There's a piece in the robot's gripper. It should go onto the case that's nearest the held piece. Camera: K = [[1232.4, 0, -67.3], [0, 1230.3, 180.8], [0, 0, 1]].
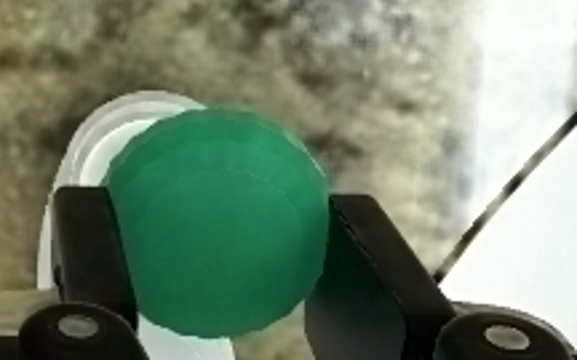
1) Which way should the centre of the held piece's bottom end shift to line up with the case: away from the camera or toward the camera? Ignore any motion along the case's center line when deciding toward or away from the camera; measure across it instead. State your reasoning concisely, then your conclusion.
Leading end at (209, 216), case at (152, 191)
Gap along the axis ≈ 29.5 mm
Pushed straight on, it lands at (196, 163)
Its miss has a component of 19.8 px toward the camera
Scale that way ≈ 5.96 px/mm
Offset = 19.8 / 5.96 = 3.3 mm
Answer: away
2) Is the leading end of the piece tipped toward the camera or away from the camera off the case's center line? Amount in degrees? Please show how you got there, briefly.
If it were straight, the piece would be seen about 17° from end-on
It's seen about 24° from end-on
Its tail end leans 24 - 17 = 7° away from the camera, so its leading end points toward the camera
Answer: toward, 7 degrees
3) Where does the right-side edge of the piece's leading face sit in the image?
(328, 195)
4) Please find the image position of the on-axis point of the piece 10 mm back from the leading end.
(217, 245)
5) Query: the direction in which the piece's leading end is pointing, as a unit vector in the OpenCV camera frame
[0.10, -0.36, 0.93]
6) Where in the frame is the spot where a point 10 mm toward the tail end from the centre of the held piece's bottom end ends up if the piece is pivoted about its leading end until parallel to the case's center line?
(215, 238)
